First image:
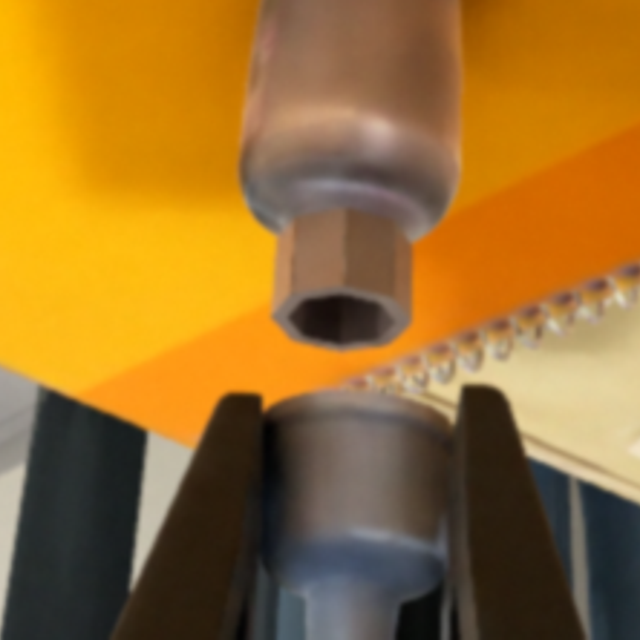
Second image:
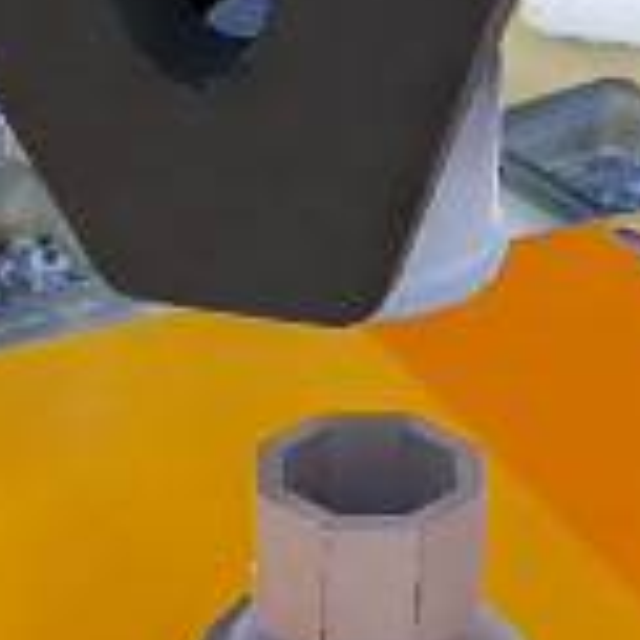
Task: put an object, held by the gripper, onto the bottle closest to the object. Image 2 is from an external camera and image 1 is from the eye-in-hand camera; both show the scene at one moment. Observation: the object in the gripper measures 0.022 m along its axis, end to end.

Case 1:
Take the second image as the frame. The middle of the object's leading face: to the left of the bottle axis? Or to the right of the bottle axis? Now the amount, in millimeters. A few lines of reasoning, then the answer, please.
Leading end at (341, 248), bottle at (370, 469)
Gap along the axis ≈ 12.1 mm
Pushed straight on, it lands at (333, 444)
Its miss has a component of 38.5 px to the left
Scale that way ≈ 18.84 px/mm
Offset = 38.5 / 18.84 = 2.0 mm
Answer: Left, 2.0 mm
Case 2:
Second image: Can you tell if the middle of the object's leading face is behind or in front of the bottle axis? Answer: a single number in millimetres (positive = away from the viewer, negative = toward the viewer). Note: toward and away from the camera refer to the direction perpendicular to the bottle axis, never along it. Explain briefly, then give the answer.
The second image: leading end at (341, 248), bottle at (370, 469)
The first image: leading end at (355, 429), bottle at (341, 320)
Let g be the gap along the axis, d the offset away from the second image's camera, and s the offset to the right in the second image
s ≈ -2.0 mm
In the second image it looks 11.6 mm out along the axis: 0.85 g + 0.52 d = 11.6
In the first image it looks 1.6 mm across the axis (right is positive): 0.94 d + 0.33 s = 1.6
Solving: g = 12.2 mm, d = 2.4 mm
Answer: 2.4
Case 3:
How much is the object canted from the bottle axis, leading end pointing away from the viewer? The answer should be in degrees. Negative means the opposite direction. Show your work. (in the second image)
If it were straight, the object would be seen about 62° from end-on
It's seen about 62° from end-on
Its rear end leans 62 - 62 = 0°
Answer: 0
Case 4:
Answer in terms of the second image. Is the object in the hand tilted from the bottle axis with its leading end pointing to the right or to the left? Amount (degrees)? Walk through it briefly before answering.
Leading end at (341, 248)
10 mm back along its center line: (348, 79)
If it were straight, that would be at (348, 79)
The difference has a component of 0.0 px to the left
At about 19.62 px/mm, that's 0.0 / 19.62 = 0.0 mm
Its rear end leans asin(0.0 / 10) = 0° that way
Answer: 0 degrees
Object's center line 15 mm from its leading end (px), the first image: (349, 598)
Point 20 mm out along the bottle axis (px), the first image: (332, 526)
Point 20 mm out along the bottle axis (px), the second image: (386, 137)
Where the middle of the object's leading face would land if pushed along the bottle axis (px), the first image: (359, 307)
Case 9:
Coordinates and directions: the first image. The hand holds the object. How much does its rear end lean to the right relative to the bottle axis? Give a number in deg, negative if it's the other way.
0
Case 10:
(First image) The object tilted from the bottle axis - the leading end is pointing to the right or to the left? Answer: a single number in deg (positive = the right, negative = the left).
0
